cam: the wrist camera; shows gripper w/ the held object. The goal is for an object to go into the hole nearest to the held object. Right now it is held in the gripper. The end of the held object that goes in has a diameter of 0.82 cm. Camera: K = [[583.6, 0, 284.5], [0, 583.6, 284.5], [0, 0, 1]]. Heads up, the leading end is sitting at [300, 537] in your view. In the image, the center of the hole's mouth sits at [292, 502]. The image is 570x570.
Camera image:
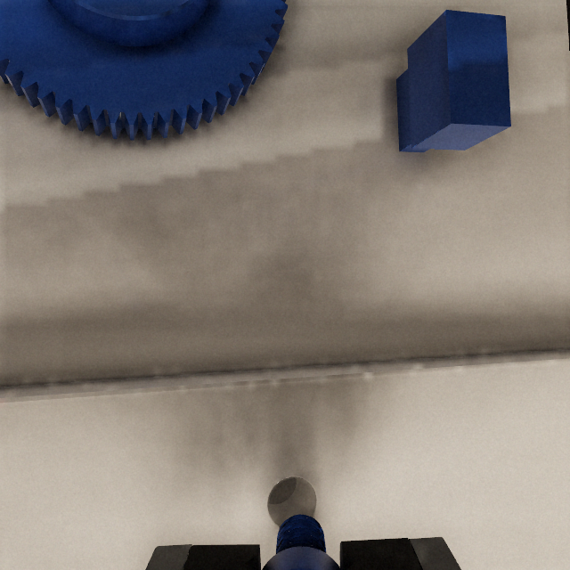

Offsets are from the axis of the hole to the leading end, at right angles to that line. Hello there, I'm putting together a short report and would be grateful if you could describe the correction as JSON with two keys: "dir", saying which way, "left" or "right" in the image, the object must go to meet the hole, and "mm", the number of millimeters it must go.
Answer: {"dir": "left", "mm": 1}
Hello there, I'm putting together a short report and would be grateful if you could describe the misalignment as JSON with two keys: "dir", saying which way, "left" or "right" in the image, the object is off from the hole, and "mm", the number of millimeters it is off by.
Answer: {"dir": "right", "mm": 1}
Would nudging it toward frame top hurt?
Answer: No
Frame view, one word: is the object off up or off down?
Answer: down
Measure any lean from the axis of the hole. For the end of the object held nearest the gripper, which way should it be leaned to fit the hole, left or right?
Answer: right
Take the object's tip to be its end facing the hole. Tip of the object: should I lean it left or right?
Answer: Left.
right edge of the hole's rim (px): [316, 501]
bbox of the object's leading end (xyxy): [277, 512, 324, 561]
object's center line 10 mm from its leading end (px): [301, 560]
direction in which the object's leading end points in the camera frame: [0.02, 0.06, 1.00]
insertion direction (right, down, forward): [-0.24, 0.05, 0.97]
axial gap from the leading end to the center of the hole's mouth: 3 mm
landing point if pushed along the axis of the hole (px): [295, 530]
